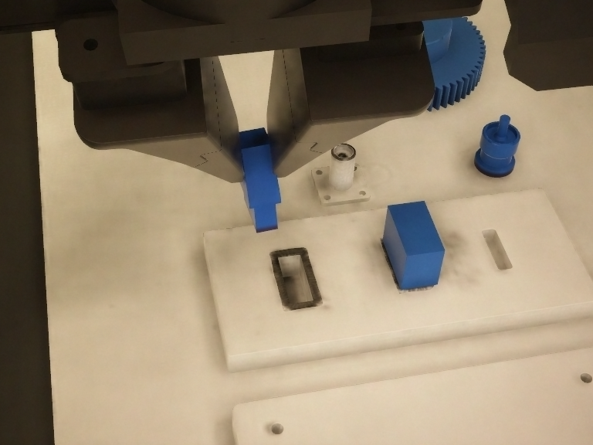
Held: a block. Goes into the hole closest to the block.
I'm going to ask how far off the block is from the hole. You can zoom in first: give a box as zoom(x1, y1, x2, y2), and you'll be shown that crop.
zoom(130, 80, 380, 330)
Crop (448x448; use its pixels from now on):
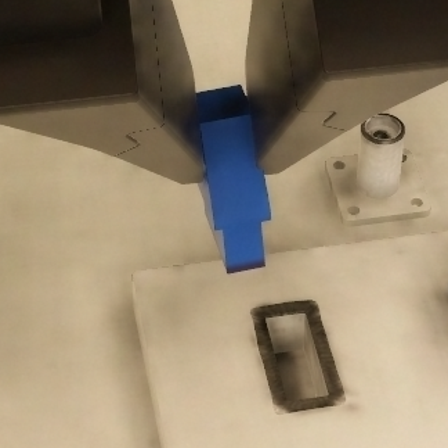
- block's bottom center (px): [234, 239]
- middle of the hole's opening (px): [296, 354]
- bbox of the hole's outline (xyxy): [264, 309, 330, 401]
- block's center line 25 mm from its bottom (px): [221, 111]
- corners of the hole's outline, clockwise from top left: [264, 315], [306, 309], [330, 395], [286, 401]
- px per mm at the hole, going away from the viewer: 4.5
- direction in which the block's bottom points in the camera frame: [0.07, 0.81, 0.58]
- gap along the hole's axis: 17.0 mm
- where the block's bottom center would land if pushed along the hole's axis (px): [233, 307]

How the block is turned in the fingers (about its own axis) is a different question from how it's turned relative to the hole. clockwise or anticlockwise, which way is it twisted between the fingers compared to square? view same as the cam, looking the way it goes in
anticlockwise

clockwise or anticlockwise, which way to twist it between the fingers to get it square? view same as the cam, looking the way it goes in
clockwise

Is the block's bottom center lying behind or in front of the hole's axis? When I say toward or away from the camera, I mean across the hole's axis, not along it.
behind

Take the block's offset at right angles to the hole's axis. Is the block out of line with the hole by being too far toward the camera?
No

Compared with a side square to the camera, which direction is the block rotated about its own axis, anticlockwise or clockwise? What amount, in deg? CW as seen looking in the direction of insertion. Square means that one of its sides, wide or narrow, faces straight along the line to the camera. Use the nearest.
anticlockwise, 8.8°

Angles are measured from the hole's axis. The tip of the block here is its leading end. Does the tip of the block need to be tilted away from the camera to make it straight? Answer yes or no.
yes

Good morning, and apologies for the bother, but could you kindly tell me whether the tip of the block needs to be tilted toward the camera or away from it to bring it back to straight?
Away

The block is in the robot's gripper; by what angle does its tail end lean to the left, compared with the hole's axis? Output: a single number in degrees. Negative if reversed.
6.1

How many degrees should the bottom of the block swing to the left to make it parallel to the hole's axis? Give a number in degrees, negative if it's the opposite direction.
6.1

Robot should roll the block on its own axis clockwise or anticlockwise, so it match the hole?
clockwise

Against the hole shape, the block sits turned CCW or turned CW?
CCW
